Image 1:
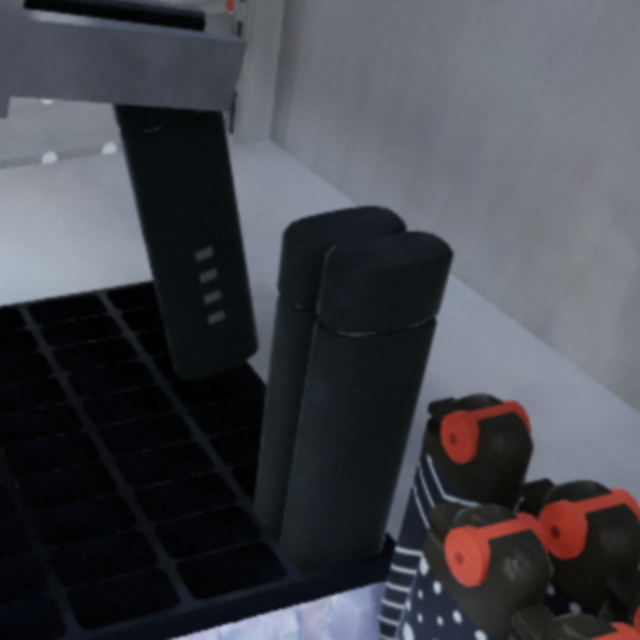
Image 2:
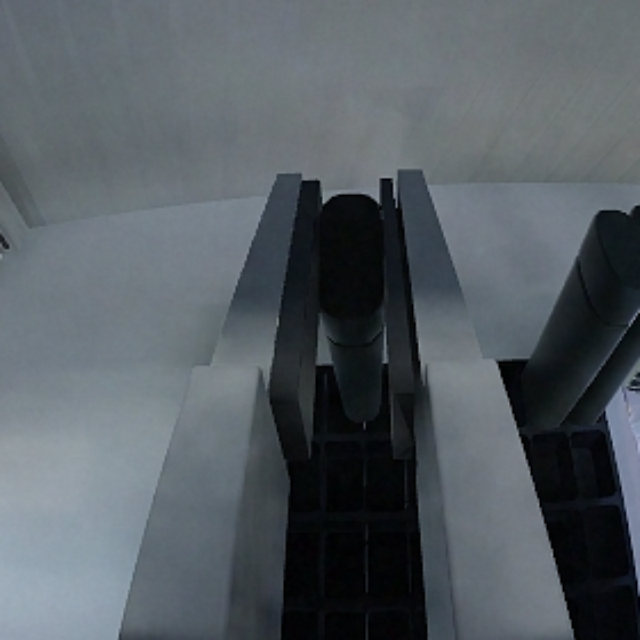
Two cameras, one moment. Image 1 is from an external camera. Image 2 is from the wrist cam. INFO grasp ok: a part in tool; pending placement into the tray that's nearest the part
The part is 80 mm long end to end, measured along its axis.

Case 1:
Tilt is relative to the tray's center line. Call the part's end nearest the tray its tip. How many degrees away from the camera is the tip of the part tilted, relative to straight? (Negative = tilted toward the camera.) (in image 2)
14°
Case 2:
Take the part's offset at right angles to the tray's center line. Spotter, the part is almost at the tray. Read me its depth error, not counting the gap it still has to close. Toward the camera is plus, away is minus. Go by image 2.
-3.1 mm
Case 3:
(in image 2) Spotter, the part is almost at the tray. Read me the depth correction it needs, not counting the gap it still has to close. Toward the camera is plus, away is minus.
+3.1 mm
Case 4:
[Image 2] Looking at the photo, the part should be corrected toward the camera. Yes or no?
Yes
